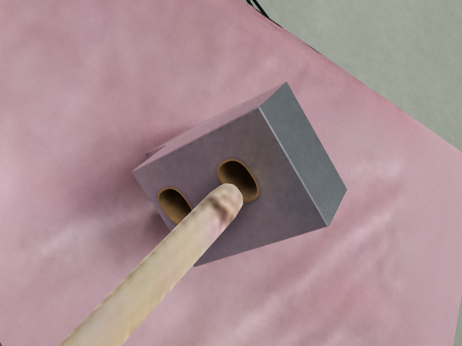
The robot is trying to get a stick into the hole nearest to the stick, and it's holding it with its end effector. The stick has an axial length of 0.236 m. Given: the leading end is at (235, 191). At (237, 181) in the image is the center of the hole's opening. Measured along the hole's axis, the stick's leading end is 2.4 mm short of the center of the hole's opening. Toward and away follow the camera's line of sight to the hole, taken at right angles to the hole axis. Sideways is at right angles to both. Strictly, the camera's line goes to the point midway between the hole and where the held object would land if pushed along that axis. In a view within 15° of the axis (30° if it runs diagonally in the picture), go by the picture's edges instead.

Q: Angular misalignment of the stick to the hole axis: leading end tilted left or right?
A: Right
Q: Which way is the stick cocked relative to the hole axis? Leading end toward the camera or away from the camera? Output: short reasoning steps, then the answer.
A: If it were straight, the stick would be seen about 38° from end-on
It's seen about 54° from end-on
Its back end leans 54 - 38 = 16° away from the camera, so its leading end points toward the camera
Answer: Toward
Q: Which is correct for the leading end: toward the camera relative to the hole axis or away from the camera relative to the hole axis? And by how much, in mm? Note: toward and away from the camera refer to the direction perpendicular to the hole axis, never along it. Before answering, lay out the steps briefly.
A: Leading end at (235, 191), hole at (237, 181)
Gap along the axis ≈ 2.4 mm
Pushed straight in, it lands at (237, 189)
Its miss has a component of 6.2 px away from the camera
Scale that way ≈ 1.85 px/mm
Offset = 6.2 / 1.85 = 3.4 mm
Answer: 3.4 mm away
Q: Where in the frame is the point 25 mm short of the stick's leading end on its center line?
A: (200, 229)
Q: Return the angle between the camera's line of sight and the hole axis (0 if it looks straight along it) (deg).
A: 37
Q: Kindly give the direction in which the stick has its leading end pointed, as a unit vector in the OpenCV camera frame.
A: [0.56, -0.57, 0.61]
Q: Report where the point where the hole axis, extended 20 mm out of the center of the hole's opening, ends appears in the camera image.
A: (217, 204)
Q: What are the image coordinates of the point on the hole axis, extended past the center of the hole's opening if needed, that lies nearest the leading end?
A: (235, 183)
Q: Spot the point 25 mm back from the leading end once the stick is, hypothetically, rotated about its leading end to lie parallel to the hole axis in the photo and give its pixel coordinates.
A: (208, 222)
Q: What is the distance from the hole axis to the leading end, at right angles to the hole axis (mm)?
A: 4.0
